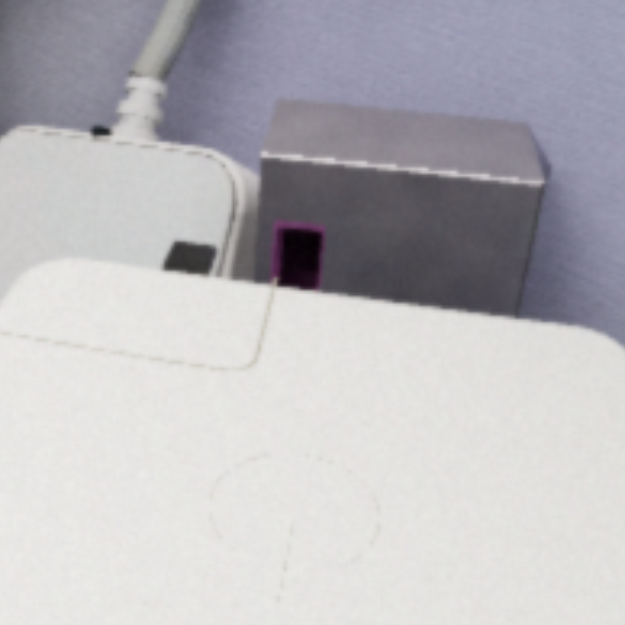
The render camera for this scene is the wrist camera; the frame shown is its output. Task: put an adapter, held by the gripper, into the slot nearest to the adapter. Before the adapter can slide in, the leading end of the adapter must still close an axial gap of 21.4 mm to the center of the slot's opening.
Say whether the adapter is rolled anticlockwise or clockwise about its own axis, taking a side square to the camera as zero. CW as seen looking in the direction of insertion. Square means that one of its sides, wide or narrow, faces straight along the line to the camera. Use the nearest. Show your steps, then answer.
Across its leading end, its midline runs from (171, 283) to (215, 289)
Square to the camera, that would run from (172, 278) to (214, 294)
So it's rolled about 15° anticlockwise
=> Anticlockwise

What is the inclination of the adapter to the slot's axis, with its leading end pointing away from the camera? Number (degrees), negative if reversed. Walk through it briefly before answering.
If it were straight, the adapter would be seen about 33° from end-on
It's seen about 32° from end-on
Its rear end leans 33 - 32 = 1° nearer to the camera, so its leading end points further from the camera
=> 1

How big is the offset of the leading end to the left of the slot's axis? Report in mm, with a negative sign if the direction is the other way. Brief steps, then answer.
Leading end at (193, 286), slot at (296, 270)
Gap along the axis ≈ 21.4 mm
Pushed straight in, it lands at (219, 216)
Its miss has a component of 88.4 px to the left
Scale that way ≈ 6.28 px/mm
Offset = 88.4 / 6.28 = 14.1 mm
=> 14.1

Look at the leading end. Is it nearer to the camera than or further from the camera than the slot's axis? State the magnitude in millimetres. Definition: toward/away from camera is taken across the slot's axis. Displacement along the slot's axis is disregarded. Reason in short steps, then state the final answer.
Leading end at (193, 286), slot at (296, 270)
Gap along the axis ≈ 21.4 mm
Pushed straight in, it lands at (219, 216)
Its miss has a component of 31.3 px nearer to the camera
Scale that way ≈ 5.48 px/mm
Offset = 31.3 / 5.48 = 5.7 mm
=> Nearer, 5.7 mm

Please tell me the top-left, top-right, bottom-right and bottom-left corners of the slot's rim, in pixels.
(277, 226), (322, 231), (314, 313), (271, 308)

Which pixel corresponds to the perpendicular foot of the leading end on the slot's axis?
(280, 346)
